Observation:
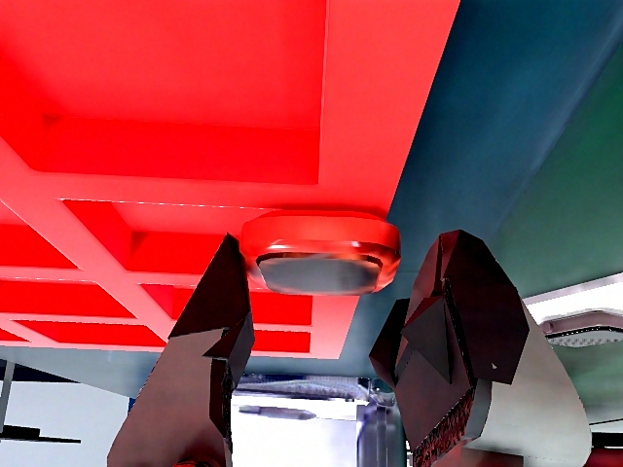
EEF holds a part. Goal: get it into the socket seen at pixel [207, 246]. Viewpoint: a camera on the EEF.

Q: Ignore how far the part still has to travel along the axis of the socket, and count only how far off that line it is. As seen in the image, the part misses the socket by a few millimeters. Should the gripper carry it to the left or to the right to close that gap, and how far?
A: To the left, 25.7 mm
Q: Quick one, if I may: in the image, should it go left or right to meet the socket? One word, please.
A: left
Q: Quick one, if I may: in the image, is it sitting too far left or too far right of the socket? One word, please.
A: right
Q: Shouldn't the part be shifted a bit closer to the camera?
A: No
